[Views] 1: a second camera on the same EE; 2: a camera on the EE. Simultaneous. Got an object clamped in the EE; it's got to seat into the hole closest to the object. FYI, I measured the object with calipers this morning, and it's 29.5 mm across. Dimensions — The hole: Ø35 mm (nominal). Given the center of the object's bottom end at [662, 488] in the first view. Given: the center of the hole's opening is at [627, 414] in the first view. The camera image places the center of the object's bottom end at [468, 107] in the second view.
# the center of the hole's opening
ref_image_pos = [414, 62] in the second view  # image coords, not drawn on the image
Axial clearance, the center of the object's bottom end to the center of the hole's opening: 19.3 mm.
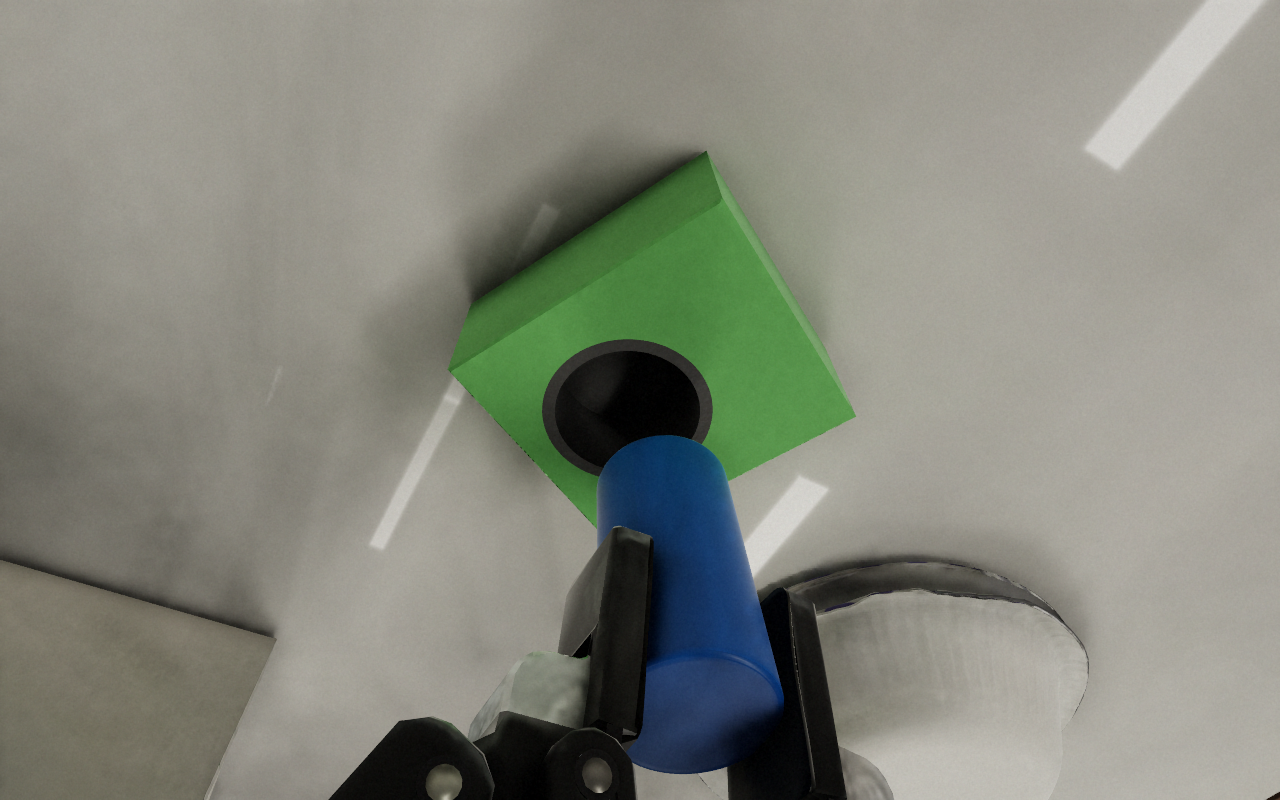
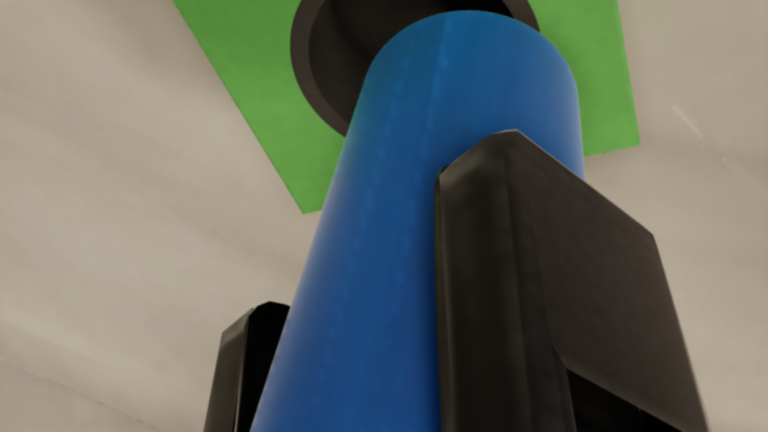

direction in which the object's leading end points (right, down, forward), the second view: [0.15, -0.67, 0.73]
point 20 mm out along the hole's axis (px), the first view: [628, 465]
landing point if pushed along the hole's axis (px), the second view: [470, 34]
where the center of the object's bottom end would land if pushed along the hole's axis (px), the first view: [658, 438]
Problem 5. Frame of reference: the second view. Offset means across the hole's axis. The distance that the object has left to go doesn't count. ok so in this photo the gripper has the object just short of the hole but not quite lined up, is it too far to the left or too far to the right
too far to the right
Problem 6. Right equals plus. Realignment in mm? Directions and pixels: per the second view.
-9 mm
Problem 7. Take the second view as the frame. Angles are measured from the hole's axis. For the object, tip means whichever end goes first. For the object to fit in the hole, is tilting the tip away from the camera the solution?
No
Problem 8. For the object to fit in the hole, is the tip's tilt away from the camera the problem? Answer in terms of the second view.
Yes
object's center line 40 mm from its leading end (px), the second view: [440, 334]
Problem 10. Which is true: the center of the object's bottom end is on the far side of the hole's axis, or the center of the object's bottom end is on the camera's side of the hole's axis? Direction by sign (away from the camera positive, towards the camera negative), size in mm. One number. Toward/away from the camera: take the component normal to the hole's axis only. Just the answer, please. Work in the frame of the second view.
-6
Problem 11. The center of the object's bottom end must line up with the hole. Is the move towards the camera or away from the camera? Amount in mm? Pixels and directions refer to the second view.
away, 6 mm
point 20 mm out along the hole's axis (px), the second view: [404, 138]
